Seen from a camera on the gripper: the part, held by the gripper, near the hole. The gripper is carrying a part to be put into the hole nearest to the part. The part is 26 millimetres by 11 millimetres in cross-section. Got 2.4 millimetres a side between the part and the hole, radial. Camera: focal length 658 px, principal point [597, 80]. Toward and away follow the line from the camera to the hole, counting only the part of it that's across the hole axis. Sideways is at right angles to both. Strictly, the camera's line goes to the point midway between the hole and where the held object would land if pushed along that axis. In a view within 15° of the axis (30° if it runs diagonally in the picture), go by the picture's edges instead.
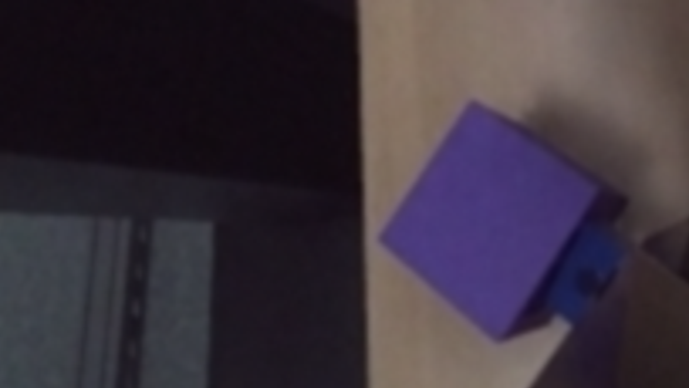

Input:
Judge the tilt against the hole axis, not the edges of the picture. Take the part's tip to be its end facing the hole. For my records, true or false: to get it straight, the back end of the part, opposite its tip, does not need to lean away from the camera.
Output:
False
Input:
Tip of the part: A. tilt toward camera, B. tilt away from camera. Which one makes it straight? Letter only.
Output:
A
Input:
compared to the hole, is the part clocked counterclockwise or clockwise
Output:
counterclockwise
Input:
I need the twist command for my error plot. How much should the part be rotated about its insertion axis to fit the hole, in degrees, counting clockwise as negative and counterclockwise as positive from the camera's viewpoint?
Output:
-14°
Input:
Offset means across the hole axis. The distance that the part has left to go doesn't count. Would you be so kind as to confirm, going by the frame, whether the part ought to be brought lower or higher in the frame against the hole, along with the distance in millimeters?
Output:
Lower, 4 mm
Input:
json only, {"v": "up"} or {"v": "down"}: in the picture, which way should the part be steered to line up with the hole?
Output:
{"v": "down"}
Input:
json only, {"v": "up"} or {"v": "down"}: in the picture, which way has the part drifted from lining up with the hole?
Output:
{"v": "up"}
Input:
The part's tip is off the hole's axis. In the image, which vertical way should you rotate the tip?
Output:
Down
